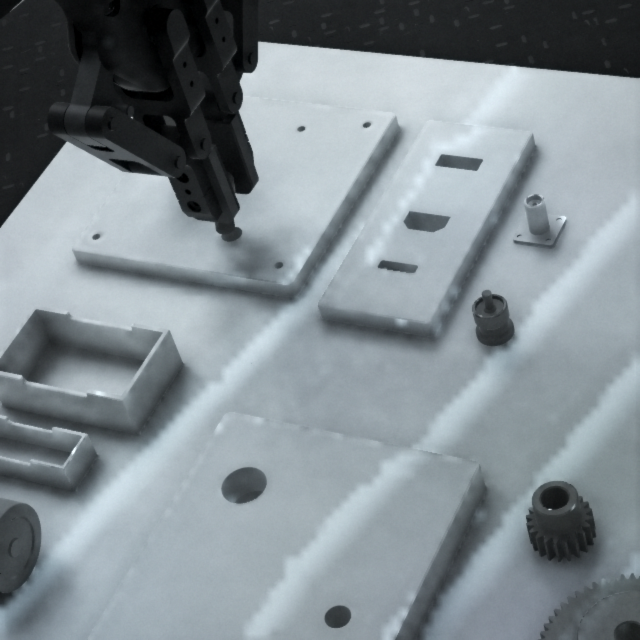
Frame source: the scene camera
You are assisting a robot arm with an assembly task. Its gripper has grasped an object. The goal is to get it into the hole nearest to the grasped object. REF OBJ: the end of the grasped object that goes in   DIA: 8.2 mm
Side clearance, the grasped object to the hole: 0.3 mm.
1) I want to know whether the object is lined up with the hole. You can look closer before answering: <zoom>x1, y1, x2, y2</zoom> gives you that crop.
<zoom>170, 190, 270, 290</zoom>
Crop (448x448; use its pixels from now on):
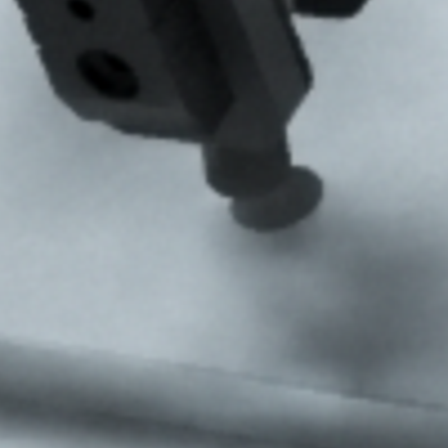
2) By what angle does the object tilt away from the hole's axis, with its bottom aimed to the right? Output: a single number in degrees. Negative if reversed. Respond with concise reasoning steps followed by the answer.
Bottom at [248, 170]
10 mm back along its center line: [236, 95]
If it were straight, that would be at [220, 92]
The difference has a component of 13.9 px to the right
At about 10.74 px/mm, that's 13.9 / 10.74 = 1.3 mm
Its tail end leans asin(1.3 / 10) = 7° that way, so its bottom points to the left
Answer: -7
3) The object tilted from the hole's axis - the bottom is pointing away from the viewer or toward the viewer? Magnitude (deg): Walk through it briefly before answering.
If it were straight, the object would be seen about 51° from end-on
It's seen about 45° from end-on
Its tail end leans 51 - 45 = 6° toward the viewer, so its bottom points away from the viewer
Answer: 6 degrees away
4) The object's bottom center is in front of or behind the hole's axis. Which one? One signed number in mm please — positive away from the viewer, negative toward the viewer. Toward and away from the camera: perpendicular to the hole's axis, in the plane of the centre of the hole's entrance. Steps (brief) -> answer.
Bottom at [248, 170], hole at [276, 197]
Gap along the axis ≈ 3.3 mm
Pushed straight in, it lands at [257, 196]
Its miss has a component of 7.3 px away from the viewer
Scale that way ≈ 6.74 px/mm
Offset = 7.3 / 6.74 = 1.1 mm
Answer: 1.1
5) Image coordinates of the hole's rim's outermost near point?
[286, 226]
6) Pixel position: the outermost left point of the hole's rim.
[231, 213]
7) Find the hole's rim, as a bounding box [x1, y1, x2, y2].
[231, 165, 322, 229]
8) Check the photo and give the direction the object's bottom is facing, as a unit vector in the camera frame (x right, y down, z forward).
[0.07, 0.66, 0.75]
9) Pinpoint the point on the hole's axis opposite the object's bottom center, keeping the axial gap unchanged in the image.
[267, 171]
